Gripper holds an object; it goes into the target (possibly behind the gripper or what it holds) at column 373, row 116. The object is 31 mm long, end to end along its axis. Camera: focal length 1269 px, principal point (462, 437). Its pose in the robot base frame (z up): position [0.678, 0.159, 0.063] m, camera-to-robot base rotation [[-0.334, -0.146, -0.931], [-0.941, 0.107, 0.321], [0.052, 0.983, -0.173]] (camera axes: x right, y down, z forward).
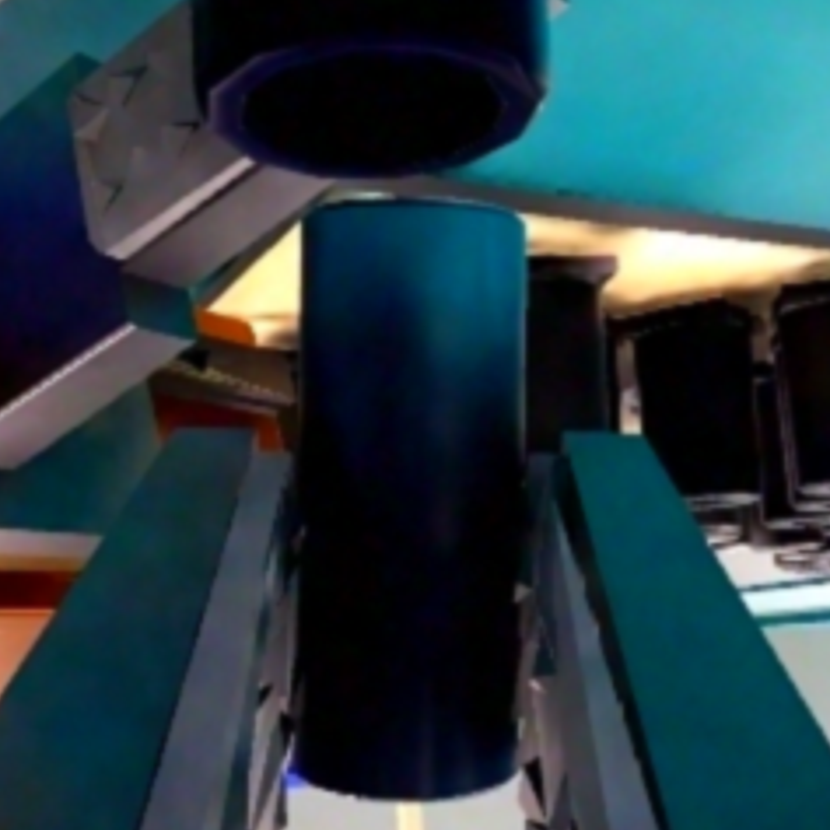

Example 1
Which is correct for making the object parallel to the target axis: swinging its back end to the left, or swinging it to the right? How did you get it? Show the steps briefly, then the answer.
Leading end at (414, 216)
30 mm back along its center line: (406, 756)
If it were straight, that would be at (440, 771)
The difference has a component of 33.6 px to the left
At about 18.68 px/mm, that's 33.6 / 18.68 = 1.8 mm
Its back end leans asin(1.8 / 30) = 3° that way, so its leading end points to the right
Final answer: right

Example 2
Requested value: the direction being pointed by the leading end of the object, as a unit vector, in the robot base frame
[0.14, -0.12, -0.98]

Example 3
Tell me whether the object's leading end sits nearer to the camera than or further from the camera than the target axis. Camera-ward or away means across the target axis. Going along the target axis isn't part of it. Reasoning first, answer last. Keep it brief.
Leading end at (414, 216), target at (373, 116)
Gap along the axis ≈ 4.5 mm
Pushed straight in, it lands at (410, 140)
Its miss has a component of 25.1 px further from the camera
Scale that way ≈ 7.55 px/mm
Offset = 25.1 / 7.55 = 3.3 mm
Final answer: further

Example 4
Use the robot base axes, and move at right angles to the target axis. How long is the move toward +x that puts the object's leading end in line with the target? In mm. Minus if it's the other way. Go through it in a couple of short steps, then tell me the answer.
Move to the right ≈ -2.0 mm, along [-0.37, -0.93, 0.00]
Move further from the camera ≈ -3.3 mm, along [-0.93, 0.37, 0.00]
x: -2.0 × -0.37 + -3.3 × -0.93 = 3.8 mm
Final answer: 3.8

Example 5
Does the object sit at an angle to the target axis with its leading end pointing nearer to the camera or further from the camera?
nearer

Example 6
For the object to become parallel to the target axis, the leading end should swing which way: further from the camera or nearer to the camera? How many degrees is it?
further, 10°

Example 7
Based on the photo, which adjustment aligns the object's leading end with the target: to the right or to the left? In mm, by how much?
left, 2.0 mm
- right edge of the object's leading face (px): (526, 219)
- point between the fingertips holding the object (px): (408, 566)
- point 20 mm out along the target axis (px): (389, 486)
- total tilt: 10°
